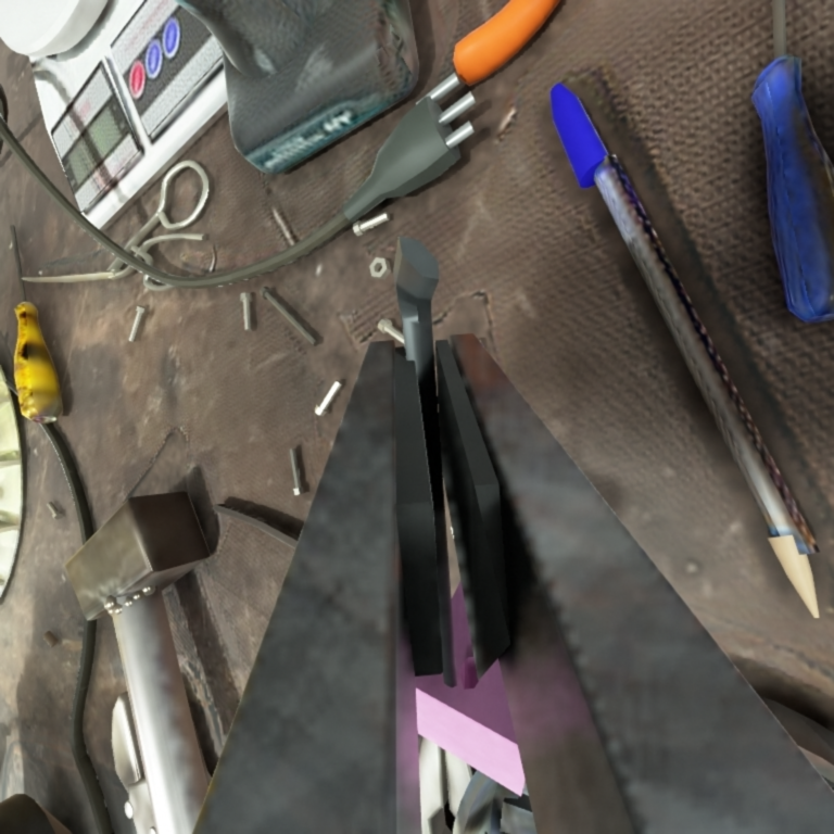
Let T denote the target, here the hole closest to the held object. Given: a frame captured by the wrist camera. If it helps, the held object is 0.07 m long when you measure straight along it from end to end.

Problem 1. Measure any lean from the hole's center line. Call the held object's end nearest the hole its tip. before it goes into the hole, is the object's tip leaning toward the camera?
yes
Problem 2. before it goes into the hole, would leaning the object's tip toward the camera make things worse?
yes
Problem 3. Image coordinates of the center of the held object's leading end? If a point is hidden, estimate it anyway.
[453, 686]
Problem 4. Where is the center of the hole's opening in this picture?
[470, 671]
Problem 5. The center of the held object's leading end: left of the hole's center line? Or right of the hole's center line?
Left
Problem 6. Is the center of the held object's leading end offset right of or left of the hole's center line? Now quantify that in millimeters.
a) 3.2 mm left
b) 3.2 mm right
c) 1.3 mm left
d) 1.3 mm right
a
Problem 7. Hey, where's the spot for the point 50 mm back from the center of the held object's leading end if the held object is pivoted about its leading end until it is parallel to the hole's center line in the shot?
[438, 479]
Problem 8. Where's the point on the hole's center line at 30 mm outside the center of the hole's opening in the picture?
[469, 573]
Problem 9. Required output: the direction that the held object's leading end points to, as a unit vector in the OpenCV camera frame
[0.11, 0.98, 0.19]
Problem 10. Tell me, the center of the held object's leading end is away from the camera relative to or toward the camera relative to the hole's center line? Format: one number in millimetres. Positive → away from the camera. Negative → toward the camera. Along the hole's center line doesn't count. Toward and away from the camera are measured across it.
-2.9
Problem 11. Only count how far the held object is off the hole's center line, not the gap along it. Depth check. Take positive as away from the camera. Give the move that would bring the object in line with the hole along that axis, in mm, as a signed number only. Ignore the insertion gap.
+2.9
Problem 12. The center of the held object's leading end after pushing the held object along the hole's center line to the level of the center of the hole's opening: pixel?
[453, 689]
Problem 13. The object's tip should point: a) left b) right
a
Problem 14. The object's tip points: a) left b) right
b
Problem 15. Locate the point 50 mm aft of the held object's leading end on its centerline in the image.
[423, 404]
